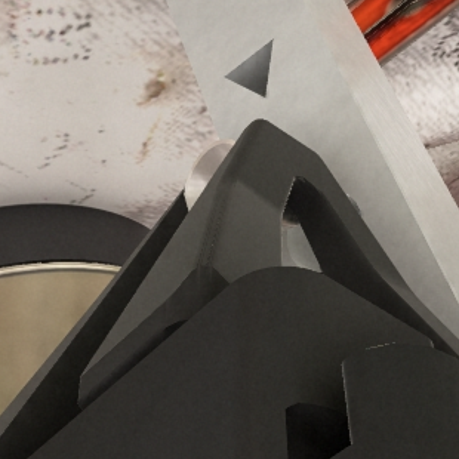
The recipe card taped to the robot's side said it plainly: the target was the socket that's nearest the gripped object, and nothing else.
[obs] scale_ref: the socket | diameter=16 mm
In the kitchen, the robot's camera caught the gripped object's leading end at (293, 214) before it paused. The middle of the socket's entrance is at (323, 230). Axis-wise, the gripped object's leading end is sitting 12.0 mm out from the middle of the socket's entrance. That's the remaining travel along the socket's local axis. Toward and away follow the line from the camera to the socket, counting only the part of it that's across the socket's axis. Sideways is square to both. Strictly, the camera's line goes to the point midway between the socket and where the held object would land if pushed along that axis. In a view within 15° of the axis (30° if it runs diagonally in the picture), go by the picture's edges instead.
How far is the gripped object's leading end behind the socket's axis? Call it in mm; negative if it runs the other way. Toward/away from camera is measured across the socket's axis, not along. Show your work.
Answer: Leading end at (293, 214), socket at (323, 230)
Gap along the axis ≈ 12.0 mm
Pushed straight in, it lands at (328, 235)
Its miss has a component of 6.8 px toward the viewer
Scale that way ≈ 4.4 px/mm
Offset = 6.8 / 4.4 = 1.5 mm
So: -1.5
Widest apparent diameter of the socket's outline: 87 px
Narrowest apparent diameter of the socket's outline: 70 px
